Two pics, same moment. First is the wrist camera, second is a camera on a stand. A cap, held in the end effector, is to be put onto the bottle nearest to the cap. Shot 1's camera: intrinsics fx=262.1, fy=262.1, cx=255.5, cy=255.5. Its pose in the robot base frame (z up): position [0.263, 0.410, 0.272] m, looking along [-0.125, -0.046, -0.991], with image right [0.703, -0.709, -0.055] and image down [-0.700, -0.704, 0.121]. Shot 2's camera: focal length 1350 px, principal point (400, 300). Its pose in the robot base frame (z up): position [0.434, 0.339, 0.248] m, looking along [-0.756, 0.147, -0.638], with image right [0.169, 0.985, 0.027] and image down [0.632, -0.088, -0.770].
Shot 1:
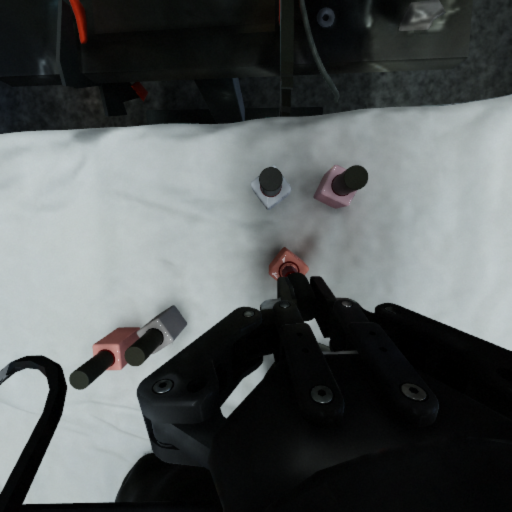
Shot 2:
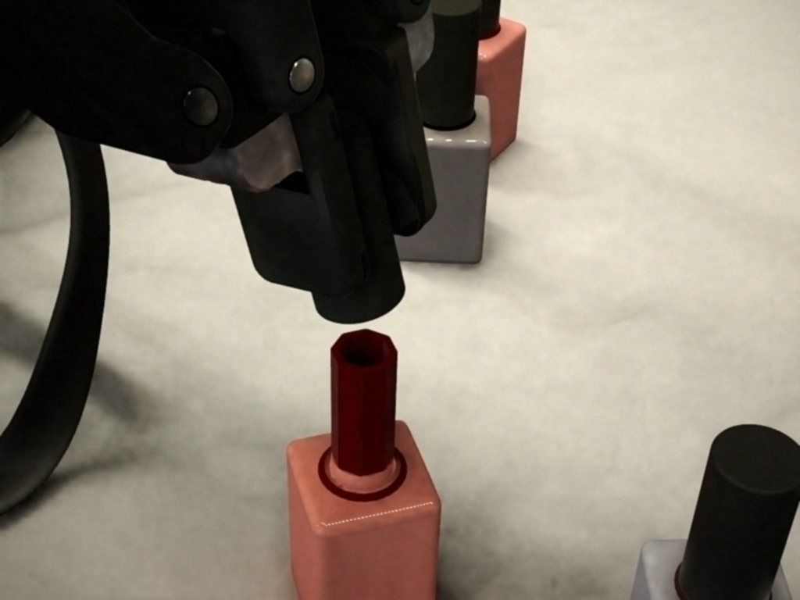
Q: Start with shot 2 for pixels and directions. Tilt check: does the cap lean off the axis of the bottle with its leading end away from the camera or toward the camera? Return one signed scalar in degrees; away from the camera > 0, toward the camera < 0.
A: -4

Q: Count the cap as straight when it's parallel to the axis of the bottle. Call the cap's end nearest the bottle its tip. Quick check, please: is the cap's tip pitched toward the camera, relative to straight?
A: Yes

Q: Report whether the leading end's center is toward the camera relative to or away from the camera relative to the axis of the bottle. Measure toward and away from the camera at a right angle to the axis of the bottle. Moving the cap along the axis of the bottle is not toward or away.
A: toward

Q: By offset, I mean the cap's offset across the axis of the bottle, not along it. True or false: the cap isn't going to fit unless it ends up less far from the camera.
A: False

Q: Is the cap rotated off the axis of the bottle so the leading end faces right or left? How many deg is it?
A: right, 12 deg

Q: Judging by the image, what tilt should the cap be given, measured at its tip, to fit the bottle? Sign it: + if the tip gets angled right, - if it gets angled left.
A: -12°
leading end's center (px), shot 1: (295, 283)
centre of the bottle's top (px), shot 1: (291, 279)
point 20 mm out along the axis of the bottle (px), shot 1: (294, 285)
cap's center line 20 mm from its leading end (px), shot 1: (300, 297)
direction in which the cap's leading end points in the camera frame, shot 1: [-0.02, -0.33, 0.95]
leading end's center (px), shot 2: (360, 296)
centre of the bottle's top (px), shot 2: (364, 350)
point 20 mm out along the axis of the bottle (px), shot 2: (365, 267)
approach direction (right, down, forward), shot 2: [-0.03, 0.77, 0.64]
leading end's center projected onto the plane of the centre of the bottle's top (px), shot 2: (359, 355)
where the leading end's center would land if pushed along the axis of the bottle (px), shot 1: (294, 279)

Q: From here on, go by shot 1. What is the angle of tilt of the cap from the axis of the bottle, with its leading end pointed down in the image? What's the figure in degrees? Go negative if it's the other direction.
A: -12
